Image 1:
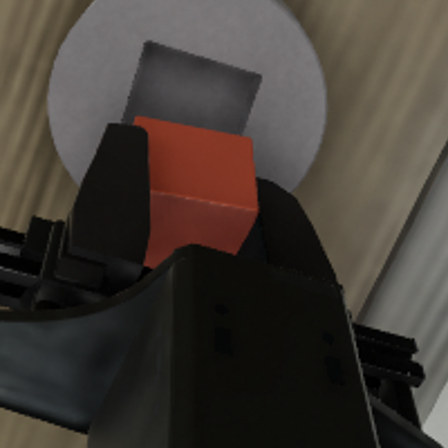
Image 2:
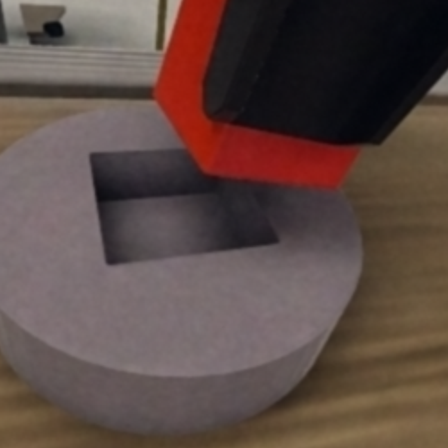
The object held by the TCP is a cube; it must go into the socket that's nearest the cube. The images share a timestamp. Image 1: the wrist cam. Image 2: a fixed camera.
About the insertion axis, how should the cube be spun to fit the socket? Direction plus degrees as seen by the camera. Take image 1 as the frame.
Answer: CW 4°
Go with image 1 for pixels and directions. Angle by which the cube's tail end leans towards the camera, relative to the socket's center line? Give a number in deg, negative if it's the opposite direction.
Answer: -15
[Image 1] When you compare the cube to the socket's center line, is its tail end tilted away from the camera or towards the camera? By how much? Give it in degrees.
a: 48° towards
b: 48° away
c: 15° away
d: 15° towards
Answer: c
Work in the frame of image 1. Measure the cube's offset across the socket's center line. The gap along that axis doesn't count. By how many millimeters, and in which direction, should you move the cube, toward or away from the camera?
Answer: 12 mm toward the camera
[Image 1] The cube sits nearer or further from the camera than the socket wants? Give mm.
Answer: Further, 12 mm.
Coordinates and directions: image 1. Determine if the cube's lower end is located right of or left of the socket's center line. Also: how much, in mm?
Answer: 0 mm
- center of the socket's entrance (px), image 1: (187, 112)
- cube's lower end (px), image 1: (182, 171)
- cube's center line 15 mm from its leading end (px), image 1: (180, 209)
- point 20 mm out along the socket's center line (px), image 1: (185, 139)
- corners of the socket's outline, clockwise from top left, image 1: (145, 39), (263, 75), (226, 181), (113, 148)
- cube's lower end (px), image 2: (240, 142)
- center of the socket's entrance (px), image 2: (177, 194)
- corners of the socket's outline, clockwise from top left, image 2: (88, 152), (226, 146), (281, 243), (106, 265)
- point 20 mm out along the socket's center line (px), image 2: (189, 101)
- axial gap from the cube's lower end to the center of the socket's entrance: 10 mm
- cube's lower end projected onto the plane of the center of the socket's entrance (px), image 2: (231, 182)
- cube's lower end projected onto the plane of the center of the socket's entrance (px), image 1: (183, 156)
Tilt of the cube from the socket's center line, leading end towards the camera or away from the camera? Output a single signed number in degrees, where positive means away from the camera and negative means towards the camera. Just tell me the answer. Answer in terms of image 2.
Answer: -10
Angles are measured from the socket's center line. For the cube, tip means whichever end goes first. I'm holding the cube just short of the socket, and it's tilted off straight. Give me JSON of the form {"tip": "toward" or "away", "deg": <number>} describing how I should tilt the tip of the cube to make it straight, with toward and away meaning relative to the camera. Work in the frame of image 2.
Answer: {"tip": "away", "deg": 10}
